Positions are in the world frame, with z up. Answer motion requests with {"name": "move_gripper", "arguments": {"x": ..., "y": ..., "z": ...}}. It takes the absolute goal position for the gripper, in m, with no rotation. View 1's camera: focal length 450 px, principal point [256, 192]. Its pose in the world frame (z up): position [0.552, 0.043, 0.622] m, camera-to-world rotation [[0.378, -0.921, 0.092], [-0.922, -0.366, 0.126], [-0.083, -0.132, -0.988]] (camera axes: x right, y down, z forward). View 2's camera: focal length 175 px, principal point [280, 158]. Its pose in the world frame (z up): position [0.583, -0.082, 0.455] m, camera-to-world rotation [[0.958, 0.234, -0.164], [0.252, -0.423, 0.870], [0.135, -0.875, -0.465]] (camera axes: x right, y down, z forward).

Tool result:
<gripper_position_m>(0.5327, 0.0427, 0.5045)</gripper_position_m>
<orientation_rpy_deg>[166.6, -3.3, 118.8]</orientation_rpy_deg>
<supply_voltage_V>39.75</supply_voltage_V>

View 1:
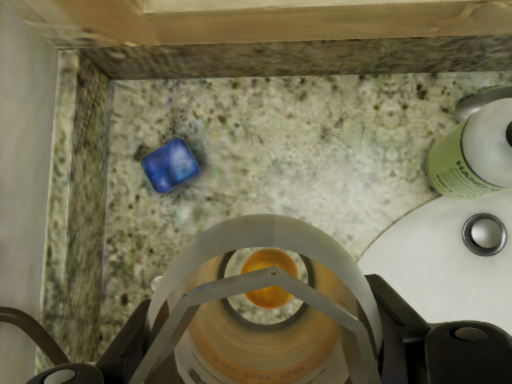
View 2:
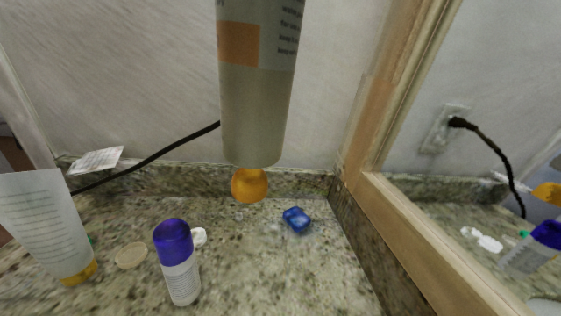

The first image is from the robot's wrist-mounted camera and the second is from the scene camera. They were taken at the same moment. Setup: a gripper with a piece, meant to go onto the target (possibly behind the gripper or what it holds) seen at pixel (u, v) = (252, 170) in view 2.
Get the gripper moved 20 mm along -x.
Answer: {"name": "move_gripper", "arguments": {"x": 0.5127, "y": 0.0427, "z": 0.5045}}
